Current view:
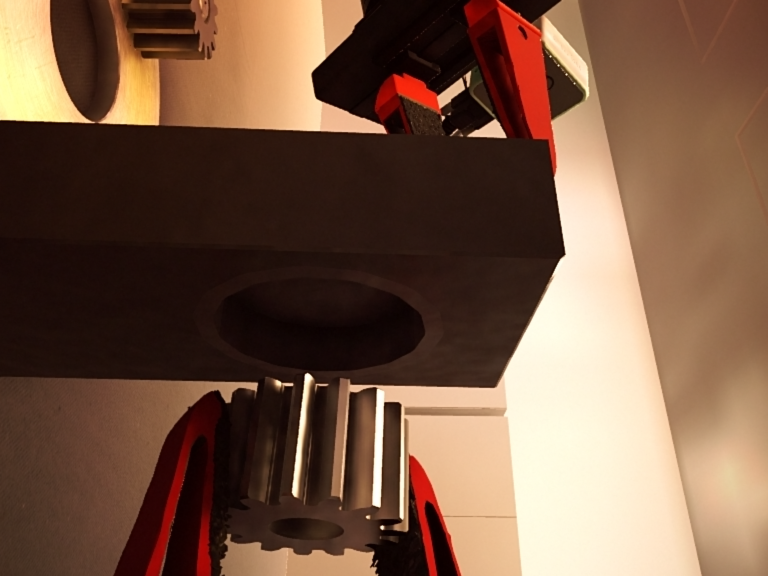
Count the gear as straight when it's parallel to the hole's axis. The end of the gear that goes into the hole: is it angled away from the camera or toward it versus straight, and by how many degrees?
Away from the camera, 6°
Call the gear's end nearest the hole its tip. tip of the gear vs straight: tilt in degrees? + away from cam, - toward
+6°
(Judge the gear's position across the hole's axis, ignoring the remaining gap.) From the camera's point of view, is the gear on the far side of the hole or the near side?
The far side
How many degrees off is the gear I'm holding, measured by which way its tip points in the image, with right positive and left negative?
2°
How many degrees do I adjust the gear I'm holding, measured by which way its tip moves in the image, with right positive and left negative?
-2°
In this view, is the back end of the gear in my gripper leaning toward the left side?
Yes
